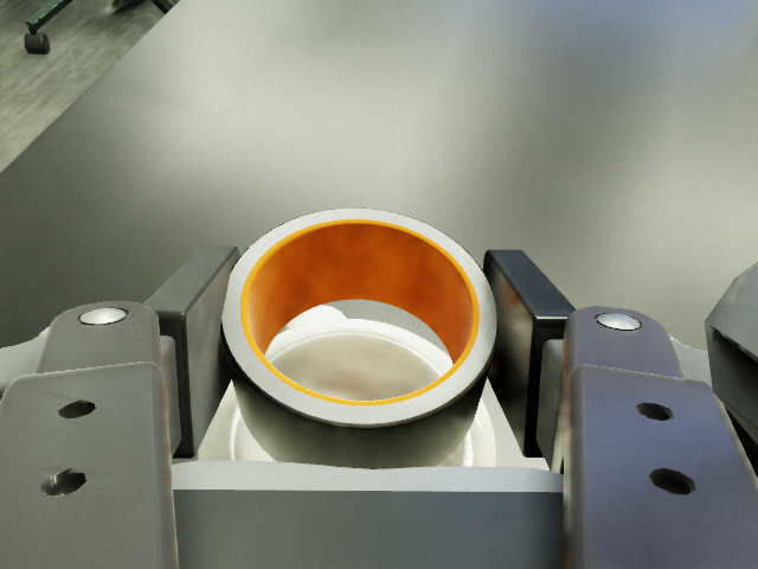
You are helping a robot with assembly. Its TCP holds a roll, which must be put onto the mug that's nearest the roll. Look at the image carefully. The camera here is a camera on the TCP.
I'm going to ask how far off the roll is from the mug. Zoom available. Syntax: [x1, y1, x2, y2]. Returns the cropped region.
[180, 119, 630, 569]
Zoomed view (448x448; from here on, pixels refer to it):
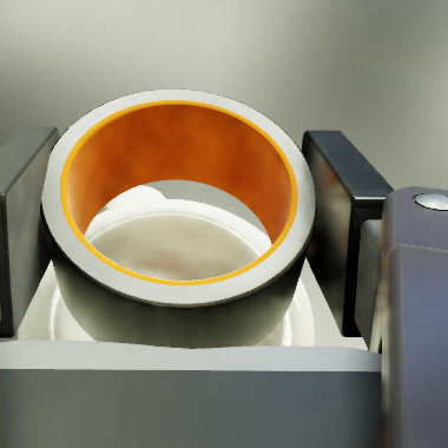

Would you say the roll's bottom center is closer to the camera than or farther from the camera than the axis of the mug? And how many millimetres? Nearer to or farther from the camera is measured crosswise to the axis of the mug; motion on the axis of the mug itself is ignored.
7 mm farther

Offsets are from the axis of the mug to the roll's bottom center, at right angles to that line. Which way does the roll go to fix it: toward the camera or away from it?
Toward the camera, 7 mm.

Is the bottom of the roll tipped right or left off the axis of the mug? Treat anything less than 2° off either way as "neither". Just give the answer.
neither

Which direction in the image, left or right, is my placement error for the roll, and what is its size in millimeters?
Right, 1 mm

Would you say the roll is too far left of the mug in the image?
No

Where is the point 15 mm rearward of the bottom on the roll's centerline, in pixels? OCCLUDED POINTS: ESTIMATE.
(182, 210)

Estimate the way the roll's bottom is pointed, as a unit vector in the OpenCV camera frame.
[-0.08, 0.65, 0.76]

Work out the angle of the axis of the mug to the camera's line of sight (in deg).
27

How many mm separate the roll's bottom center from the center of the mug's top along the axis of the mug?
9 mm

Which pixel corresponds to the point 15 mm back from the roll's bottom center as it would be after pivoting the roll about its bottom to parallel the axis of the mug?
(182, 210)

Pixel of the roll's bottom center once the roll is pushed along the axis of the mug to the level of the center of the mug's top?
(175, 279)

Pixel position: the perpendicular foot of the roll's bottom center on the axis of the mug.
(171, 287)
